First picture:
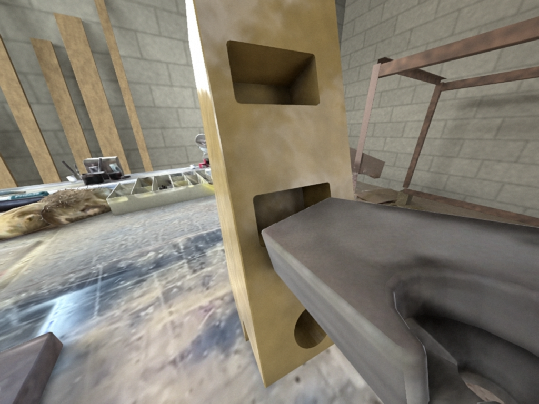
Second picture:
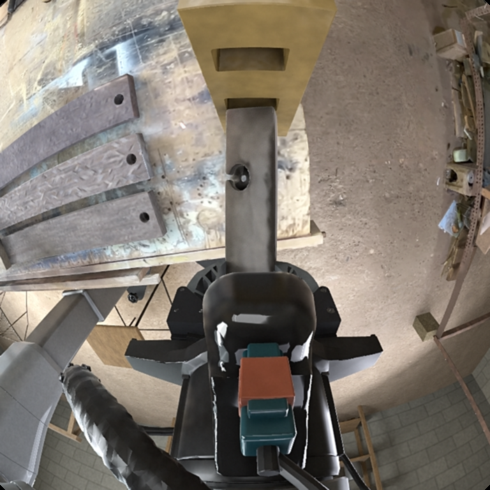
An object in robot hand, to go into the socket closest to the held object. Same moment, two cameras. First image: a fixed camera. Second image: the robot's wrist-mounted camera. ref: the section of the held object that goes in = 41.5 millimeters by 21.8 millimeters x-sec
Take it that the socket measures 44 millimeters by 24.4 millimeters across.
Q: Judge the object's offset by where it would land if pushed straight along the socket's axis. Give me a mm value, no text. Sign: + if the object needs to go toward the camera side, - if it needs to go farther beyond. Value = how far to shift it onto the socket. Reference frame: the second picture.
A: 9.7
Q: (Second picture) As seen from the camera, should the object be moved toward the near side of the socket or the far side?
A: near
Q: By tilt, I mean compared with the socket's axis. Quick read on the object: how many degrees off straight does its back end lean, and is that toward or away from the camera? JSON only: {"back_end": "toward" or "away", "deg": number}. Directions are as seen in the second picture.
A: {"back_end": "away", "deg": 3.9}
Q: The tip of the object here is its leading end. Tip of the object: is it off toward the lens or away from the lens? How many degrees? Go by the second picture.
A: Toward the lens, 3.9°
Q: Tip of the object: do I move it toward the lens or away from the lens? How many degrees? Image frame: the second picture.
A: Away from the lens, 3.9°
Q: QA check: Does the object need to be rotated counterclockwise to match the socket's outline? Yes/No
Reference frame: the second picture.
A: No
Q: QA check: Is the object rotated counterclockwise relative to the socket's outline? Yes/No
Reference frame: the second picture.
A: Yes
